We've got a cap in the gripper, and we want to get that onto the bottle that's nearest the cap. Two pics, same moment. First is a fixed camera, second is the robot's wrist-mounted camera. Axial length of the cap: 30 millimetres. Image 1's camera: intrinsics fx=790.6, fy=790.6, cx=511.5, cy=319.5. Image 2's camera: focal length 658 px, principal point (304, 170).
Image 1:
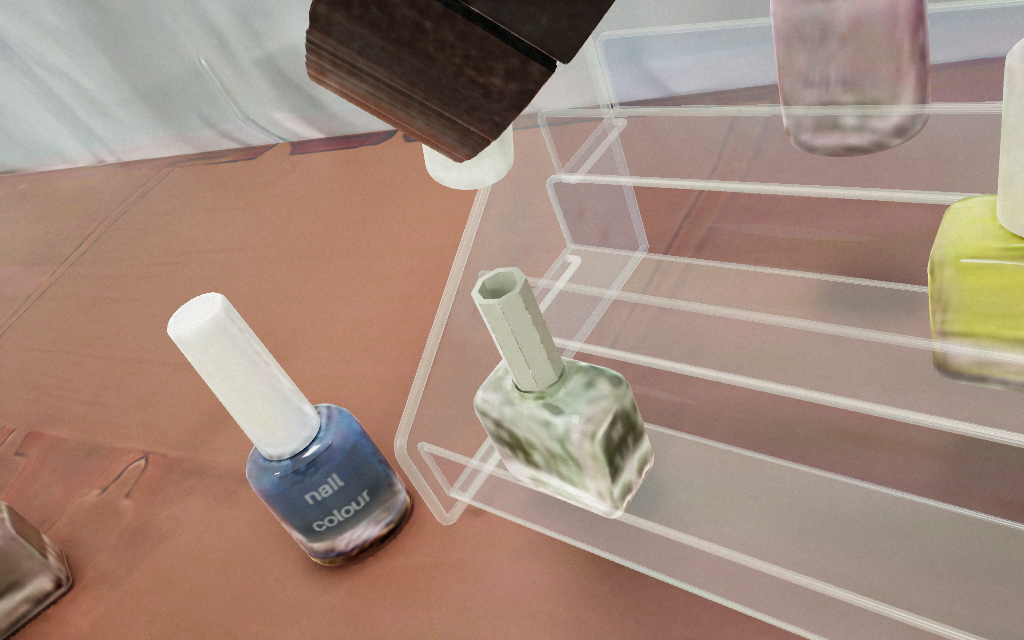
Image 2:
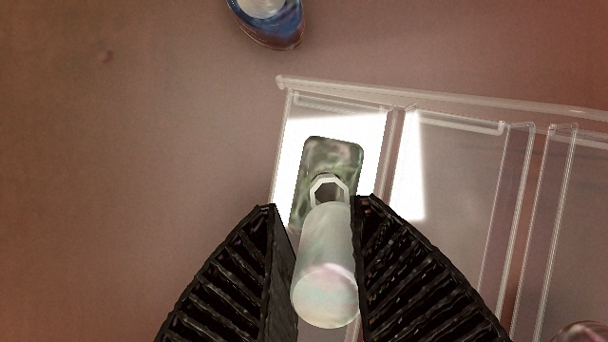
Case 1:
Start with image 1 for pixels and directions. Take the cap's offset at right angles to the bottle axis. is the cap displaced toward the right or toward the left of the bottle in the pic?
toward the right
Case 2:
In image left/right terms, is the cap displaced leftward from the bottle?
No
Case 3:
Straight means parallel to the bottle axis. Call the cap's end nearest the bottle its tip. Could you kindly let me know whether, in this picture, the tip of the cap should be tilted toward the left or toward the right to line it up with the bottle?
The tip should be tilted toward the right.
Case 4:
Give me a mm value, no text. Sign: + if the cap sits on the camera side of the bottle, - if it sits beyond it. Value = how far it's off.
3.6
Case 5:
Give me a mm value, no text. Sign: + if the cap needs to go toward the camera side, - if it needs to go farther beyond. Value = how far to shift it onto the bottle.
-3.6
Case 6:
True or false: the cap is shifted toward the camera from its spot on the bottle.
True
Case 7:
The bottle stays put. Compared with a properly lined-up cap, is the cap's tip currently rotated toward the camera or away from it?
The tip is rotated 18° away from the camera.
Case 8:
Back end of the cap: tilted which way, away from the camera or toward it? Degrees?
Toward the camera, 18°
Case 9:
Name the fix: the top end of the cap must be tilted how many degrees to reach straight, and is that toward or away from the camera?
18 degrees away from the camera
